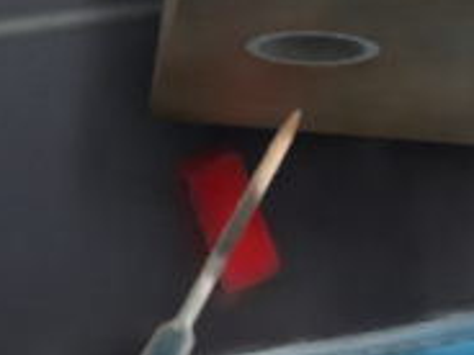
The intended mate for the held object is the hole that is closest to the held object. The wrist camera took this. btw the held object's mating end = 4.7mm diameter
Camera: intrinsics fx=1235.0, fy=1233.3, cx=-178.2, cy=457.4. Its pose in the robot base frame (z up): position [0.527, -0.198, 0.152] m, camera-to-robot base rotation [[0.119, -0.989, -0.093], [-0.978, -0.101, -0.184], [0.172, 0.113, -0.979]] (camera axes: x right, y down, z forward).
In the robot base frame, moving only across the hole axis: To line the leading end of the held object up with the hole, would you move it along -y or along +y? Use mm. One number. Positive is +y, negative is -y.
3.5
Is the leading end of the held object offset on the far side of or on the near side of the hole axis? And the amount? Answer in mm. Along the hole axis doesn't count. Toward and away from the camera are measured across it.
far side, 7.7 mm
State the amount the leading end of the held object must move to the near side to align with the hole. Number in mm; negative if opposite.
7.7
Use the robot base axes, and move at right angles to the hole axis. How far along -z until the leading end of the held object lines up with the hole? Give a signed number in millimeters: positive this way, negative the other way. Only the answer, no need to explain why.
-6.8
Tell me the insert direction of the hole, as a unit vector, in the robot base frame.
[1.00, 0.00, 0.00]
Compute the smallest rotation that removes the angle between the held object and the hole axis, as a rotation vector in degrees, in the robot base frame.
[0, 9, 18]
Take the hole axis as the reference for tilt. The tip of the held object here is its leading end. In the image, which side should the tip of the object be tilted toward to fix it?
Left
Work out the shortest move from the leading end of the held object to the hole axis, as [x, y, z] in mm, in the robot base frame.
[0.0, 3.5, 6.8]
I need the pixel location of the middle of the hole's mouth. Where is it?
(311, 49)
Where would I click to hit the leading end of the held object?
(299, 110)
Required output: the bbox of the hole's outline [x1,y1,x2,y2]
[258, 35, 365, 62]
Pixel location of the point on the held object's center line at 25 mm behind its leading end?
(177, 335)
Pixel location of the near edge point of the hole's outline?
(313, 35)
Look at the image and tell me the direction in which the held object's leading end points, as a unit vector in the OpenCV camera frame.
[0.43, -0.88, -0.18]
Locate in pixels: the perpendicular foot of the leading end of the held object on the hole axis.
(304, 92)
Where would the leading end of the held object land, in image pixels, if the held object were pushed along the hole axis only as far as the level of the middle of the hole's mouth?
(305, 69)
